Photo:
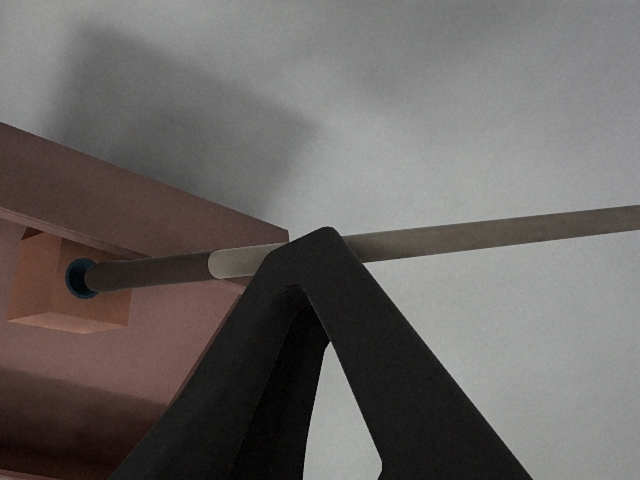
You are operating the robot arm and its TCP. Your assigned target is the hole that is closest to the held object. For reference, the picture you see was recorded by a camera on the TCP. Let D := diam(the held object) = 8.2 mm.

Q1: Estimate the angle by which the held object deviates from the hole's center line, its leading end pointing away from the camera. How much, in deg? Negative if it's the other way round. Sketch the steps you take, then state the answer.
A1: If it were straight, the held object would be seen about 34° from end-on
It's seen about 33° from end-on
Its rear end leans 34 - 33 = 1° toward the camera, so its leading end points away from the camera
So: 1
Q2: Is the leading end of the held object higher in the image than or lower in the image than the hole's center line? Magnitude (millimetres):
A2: Lower, 0.7 mm
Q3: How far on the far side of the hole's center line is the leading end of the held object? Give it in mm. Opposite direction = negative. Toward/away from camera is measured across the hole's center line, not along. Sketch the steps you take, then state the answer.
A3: Leading end at [96, 278], hole at [84, 278]
Gap along the axis ≈ 9.5 mm
Pushed straight in, it lands at [75, 283]
Its miss has a component of 9.8 px toward the camera
Scale that way ≈ 3.36 px/mm
Offset = 9.8 / 3.36 = 2.9 mm
So: -2.9
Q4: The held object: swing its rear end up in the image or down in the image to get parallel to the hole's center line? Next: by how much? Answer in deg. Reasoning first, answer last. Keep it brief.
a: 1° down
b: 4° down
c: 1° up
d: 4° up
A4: Leading end at [96, 278]
50 mm back along its center line: [233, 262]
If it were straight, that would be at [231, 244]
The difference has a component of 17.6 px down in the image
At about 4.73 px/mm, that's 17.6 / 4.73 = 3.7 mm
Its rear end leans asin(3.7 / 50) = 4° that way, so its leading end points up in the image
So: d
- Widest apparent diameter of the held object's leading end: 28 px
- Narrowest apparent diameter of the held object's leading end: 25 px
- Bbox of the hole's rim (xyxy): [68, 261, 100, 295]
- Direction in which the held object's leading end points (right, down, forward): [-0.80, 0.10, 0.59]
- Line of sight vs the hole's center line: 33°
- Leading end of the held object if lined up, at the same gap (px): [105, 273]
